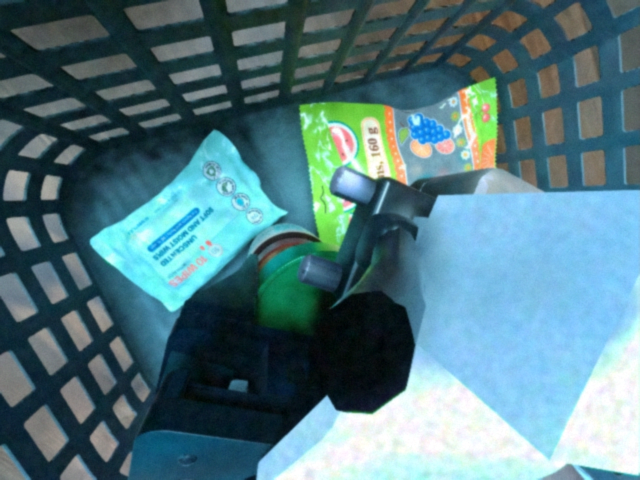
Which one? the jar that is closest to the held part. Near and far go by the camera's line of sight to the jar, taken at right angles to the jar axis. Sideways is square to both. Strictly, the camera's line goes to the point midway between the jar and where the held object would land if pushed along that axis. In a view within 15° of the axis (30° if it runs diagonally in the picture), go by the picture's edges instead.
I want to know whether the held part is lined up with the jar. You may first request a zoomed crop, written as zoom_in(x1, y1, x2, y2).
zoom_in(170, 150, 420, 400)
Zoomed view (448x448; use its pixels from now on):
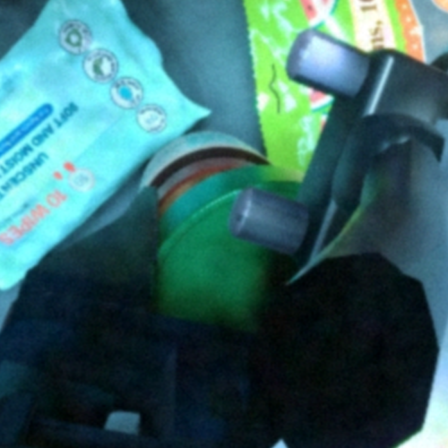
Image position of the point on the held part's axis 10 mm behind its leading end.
(266, 295)
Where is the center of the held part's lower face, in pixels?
(258, 280)
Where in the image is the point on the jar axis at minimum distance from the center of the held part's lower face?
(245, 289)
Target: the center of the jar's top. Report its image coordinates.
(227, 247)
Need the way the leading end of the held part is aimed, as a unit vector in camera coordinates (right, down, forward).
[-0.23, -0.16, 0.96]
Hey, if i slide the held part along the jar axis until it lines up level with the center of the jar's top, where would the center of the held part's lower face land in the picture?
(238, 240)
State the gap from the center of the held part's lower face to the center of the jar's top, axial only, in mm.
35.2
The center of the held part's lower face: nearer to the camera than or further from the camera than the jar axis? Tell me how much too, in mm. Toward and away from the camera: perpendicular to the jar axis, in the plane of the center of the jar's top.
0.6 mm nearer
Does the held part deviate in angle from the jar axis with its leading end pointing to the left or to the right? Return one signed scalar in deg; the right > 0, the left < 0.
0
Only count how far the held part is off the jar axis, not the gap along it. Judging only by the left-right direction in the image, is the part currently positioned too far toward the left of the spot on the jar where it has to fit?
No
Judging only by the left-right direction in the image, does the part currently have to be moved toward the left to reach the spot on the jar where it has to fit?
Yes
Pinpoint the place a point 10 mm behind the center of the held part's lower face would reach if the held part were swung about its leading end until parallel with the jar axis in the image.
(266, 296)
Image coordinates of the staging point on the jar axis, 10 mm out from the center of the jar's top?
(232, 257)
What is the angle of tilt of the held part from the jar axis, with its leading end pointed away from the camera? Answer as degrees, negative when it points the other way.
+1
